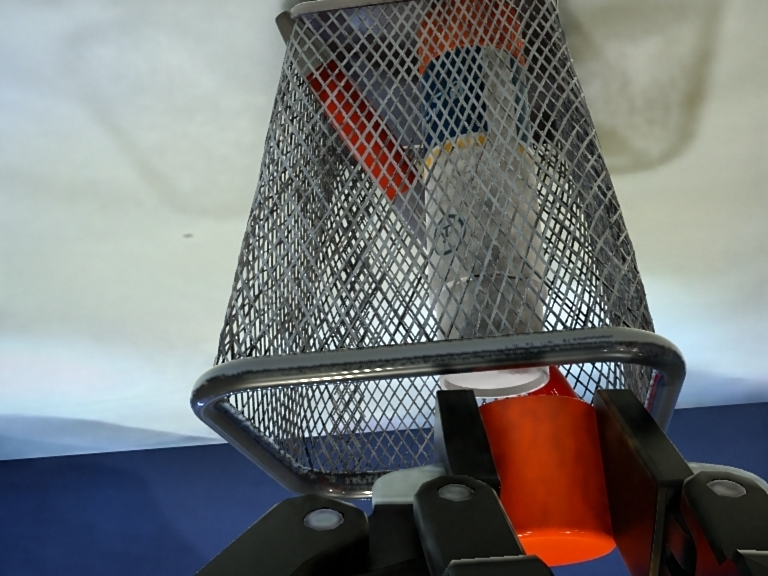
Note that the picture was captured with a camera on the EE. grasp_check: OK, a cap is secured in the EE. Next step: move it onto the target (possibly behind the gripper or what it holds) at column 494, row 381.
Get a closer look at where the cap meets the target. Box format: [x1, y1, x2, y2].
[340, 196, 720, 576]
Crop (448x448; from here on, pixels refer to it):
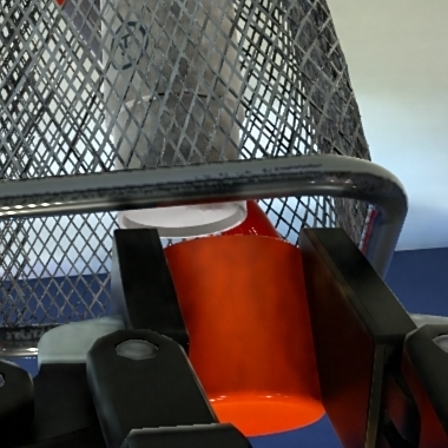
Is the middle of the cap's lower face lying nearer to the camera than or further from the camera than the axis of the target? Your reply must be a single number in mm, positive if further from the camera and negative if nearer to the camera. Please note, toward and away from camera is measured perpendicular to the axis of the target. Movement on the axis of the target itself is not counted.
-13
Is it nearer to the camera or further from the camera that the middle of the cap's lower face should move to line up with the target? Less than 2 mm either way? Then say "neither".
further
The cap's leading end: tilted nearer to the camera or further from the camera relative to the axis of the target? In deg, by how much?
4 degrees further
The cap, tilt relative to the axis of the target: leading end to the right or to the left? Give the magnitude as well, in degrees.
1 degree left
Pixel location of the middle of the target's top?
[181, 218]
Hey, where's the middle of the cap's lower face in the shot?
[221, 265]
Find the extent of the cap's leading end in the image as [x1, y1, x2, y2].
[139, 233, 304, 292]
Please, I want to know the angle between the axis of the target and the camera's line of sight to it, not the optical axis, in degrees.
71
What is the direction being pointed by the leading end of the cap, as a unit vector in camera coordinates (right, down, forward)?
[-0.02, -0.87, 0.49]
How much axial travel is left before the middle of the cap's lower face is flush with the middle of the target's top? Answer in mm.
13 mm
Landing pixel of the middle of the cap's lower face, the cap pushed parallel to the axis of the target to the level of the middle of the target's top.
[214, 190]
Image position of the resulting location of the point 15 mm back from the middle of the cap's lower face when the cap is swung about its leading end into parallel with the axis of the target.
[229, 356]
